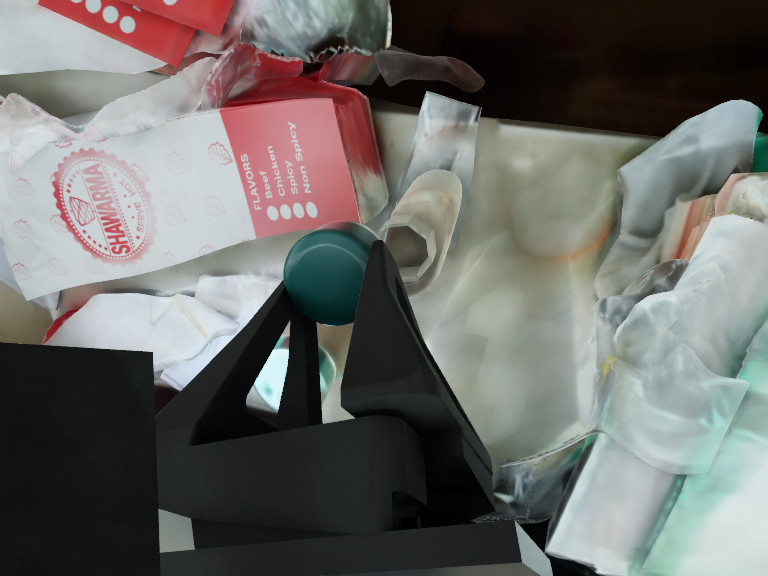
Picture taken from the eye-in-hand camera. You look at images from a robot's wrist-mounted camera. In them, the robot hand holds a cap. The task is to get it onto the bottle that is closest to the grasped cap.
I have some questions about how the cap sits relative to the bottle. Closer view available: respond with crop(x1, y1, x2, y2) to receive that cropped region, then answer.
crop(250, 120, 460, 330)
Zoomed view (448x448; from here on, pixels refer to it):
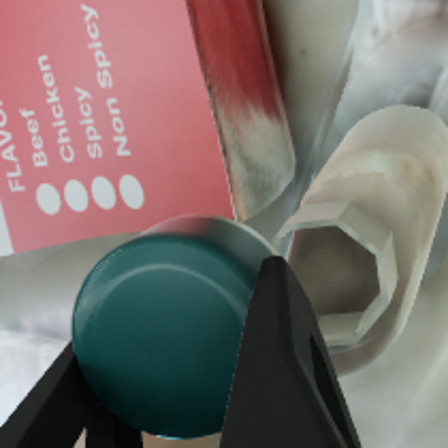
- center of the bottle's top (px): [320, 285]
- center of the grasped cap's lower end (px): [205, 308]
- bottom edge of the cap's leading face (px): [206, 397]
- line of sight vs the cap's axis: 22°
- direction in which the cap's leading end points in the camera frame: [0.19, -0.31, 0.93]
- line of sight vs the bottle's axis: 20°
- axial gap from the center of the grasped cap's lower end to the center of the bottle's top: 3.0 cm
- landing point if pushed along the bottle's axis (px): [246, 265]
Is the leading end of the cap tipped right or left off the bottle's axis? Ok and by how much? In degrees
left, 2°
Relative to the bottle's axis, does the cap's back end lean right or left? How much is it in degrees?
right, 2°
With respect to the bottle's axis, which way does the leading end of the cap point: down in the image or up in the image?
down
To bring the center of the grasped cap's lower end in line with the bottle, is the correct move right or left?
right
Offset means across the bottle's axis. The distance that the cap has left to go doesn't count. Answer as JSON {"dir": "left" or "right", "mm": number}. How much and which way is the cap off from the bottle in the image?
{"dir": "left", "mm": 16}
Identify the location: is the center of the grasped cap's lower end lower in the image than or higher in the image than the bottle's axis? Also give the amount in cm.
higher, 0.3 cm
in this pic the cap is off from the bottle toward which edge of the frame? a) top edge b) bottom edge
a
